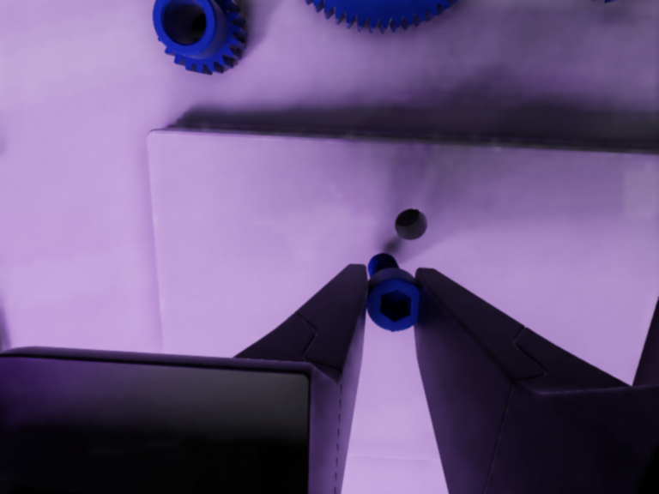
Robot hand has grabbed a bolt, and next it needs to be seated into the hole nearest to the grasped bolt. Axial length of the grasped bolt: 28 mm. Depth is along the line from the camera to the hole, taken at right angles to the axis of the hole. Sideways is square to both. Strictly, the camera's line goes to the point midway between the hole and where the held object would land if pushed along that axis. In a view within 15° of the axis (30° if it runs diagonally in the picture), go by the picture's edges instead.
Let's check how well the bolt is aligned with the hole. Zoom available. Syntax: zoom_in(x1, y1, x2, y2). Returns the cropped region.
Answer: zoom_in(290, 170, 460, 340)
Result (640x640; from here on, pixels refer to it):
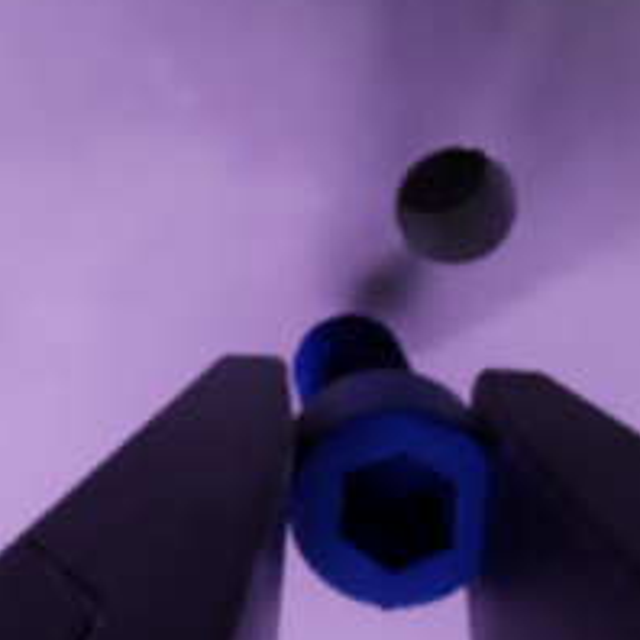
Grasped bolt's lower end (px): (347, 365)
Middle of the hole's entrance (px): (456, 206)
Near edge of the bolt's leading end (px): (329, 314)
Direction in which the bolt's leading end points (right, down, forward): [0.05, -0.26, 0.96]
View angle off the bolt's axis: 18.0°
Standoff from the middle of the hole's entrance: 5.2 mm
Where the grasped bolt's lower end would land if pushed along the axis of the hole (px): (342, 341)
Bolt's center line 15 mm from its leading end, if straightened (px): (365, 444)
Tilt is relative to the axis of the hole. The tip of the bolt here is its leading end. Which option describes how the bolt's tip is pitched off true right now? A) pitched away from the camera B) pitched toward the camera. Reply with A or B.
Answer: A
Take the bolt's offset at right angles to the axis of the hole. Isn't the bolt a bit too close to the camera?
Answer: No
